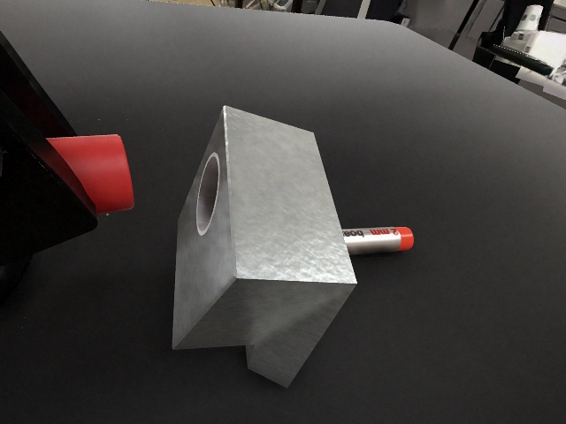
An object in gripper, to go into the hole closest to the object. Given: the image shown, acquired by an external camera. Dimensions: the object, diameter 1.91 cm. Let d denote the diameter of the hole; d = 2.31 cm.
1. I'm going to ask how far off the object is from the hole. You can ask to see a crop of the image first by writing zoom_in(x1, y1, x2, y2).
zoom_in(40, 80, 280, 320)
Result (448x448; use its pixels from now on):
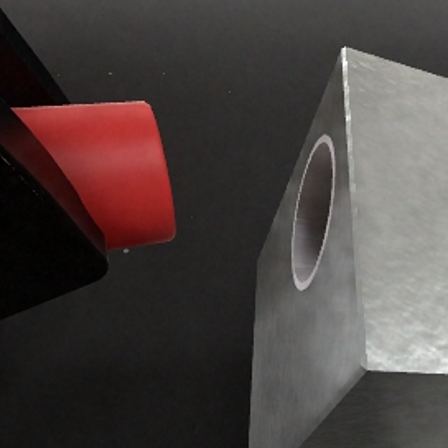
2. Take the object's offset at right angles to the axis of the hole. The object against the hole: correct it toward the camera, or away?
away
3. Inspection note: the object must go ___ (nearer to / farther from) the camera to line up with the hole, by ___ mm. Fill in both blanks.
Farther from, 4.7 mm
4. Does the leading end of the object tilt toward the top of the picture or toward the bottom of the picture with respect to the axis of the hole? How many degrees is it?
Up, 18°
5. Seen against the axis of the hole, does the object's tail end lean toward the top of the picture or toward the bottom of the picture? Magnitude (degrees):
Down, 18°
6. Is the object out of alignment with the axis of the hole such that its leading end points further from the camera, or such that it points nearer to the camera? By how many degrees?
Further, 6°
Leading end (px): (160, 172)
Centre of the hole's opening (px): (311, 212)
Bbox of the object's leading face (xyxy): [145, 101, 176, 240]
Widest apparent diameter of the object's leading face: 141 px
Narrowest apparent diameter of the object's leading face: 14 px
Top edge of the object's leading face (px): (146, 101)
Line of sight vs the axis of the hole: 77°
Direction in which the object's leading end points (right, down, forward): [0.84, -0.18, 0.51]
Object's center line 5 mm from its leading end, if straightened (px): (119, 164)
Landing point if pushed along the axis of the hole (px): (320, 200)
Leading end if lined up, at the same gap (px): (159, 186)
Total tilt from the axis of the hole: 19°
